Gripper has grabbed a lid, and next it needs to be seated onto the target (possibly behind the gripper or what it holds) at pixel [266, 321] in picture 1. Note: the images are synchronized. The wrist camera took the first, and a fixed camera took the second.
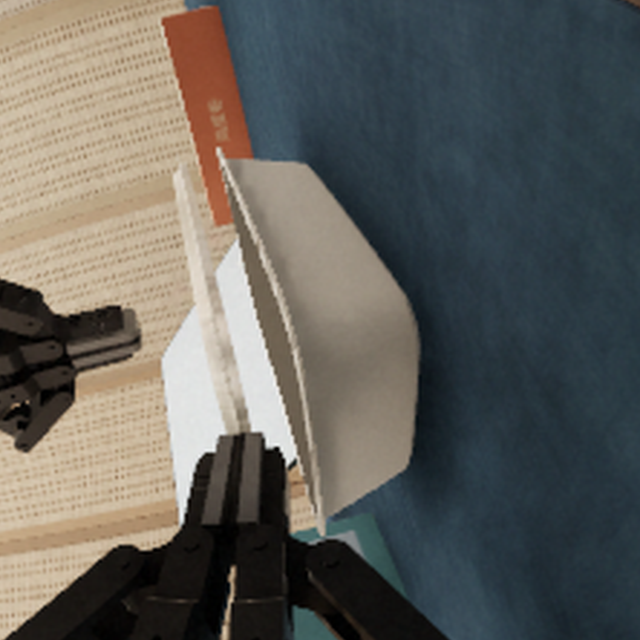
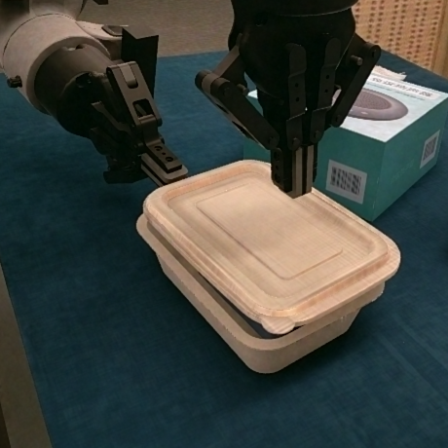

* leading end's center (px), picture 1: (227, 331)
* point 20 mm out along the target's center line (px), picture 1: (224, 331)
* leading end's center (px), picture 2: (266, 229)
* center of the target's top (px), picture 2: (255, 248)
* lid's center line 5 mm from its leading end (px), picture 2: (266, 224)
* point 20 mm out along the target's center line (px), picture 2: (256, 226)
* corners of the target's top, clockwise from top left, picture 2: (122, 216), (254, 176), (403, 284), (257, 363)
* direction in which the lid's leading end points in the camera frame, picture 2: [-0.05, 0.88, 0.48]
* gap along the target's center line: 0.019 m
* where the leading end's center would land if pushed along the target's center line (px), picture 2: (264, 250)
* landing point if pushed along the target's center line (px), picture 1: (265, 322)

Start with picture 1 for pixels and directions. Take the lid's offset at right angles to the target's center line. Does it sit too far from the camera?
Yes.

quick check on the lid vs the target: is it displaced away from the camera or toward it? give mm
away from the camera, 7 mm

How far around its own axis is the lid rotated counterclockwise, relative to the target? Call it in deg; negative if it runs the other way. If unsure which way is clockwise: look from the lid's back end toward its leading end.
1

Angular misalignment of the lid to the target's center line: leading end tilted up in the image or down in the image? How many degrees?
1° down

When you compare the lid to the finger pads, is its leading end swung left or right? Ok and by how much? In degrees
Hard to tell from this view: probably between 66° right and 105° right. A closer look or another angle would help.

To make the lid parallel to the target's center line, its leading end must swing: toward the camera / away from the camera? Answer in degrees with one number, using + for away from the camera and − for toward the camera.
-1
